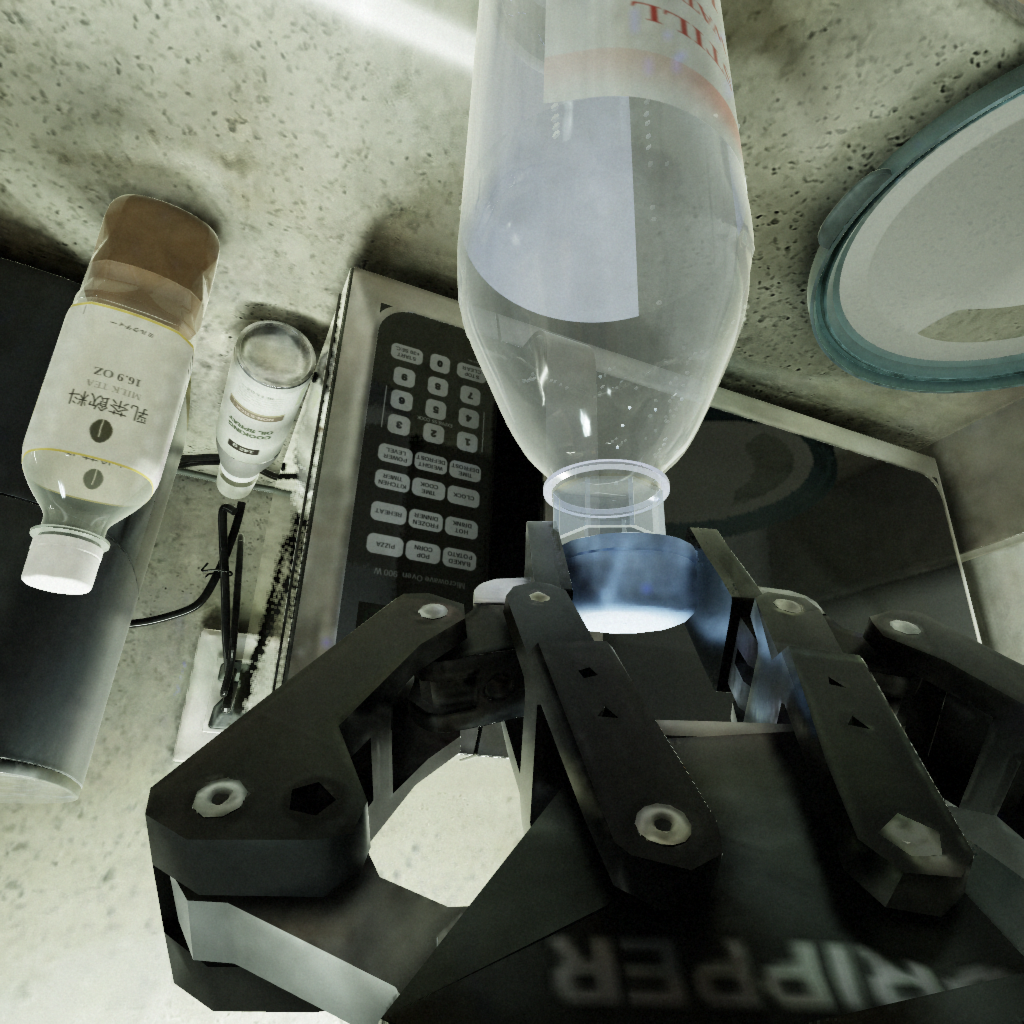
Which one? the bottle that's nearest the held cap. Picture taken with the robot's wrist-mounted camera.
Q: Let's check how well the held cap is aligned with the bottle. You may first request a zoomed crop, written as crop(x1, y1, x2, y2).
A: crop(520, 420, 750, 650)
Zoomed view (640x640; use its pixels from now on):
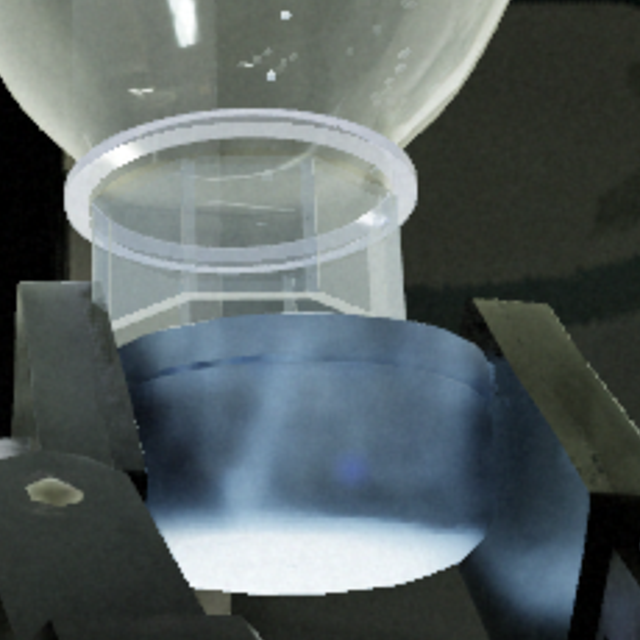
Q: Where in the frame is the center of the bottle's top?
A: (245,353)
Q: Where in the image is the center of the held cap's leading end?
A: (286,371)
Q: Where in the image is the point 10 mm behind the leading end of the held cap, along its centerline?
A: (290,489)
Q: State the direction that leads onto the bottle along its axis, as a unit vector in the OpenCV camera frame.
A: [0.03, -0.91, 0.41]
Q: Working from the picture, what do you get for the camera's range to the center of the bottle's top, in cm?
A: 16.6 cm
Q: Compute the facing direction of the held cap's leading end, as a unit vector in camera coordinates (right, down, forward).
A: [0.02, -0.93, 0.36]
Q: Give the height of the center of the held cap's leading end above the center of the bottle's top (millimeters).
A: 1.6
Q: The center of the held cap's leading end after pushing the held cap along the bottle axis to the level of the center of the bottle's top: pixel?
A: (285,353)
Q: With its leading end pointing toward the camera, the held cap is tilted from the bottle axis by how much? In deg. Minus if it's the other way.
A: 3
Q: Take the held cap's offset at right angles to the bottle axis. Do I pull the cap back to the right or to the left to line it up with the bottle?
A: left
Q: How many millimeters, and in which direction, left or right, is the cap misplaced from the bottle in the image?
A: 3.3 mm, right
